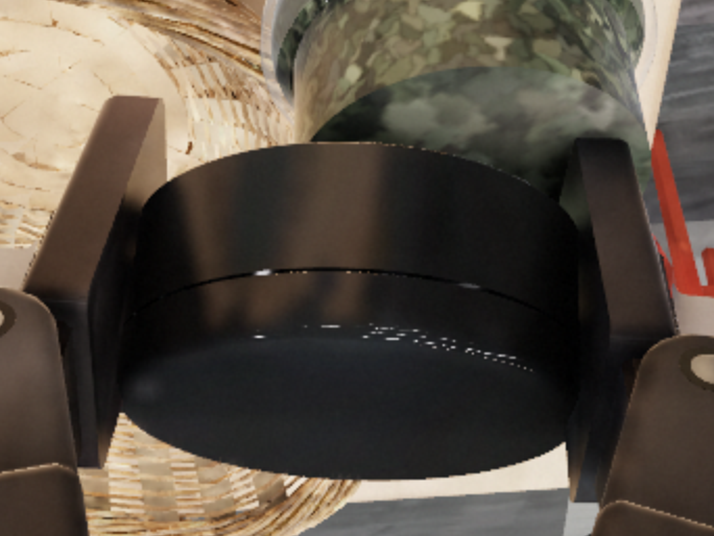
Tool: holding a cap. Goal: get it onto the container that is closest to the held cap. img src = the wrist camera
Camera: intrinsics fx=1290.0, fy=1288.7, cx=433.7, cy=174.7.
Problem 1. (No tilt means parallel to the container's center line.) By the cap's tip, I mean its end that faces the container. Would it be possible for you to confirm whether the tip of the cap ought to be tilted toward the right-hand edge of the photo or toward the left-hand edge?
It ought to be tilted toward the left-hand edge.
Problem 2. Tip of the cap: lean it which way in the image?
Left
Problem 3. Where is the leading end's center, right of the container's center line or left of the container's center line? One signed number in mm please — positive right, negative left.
-13.3
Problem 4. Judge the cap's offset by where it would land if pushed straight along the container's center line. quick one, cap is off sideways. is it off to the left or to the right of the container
to the left
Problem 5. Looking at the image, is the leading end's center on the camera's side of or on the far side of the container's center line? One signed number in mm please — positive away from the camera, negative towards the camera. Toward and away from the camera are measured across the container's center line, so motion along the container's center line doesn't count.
0.7
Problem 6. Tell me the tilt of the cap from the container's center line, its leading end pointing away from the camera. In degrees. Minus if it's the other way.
-8
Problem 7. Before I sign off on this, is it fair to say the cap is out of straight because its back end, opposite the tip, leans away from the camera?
Yes
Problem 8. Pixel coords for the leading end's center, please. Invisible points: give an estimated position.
(360, 251)
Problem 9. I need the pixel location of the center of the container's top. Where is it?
(473, 185)
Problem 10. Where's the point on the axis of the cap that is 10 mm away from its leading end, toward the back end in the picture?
(356, 334)
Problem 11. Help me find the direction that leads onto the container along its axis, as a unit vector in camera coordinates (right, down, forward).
[-0.07, -0.80, 0.60]
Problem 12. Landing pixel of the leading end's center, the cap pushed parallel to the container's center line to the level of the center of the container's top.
(358, 196)
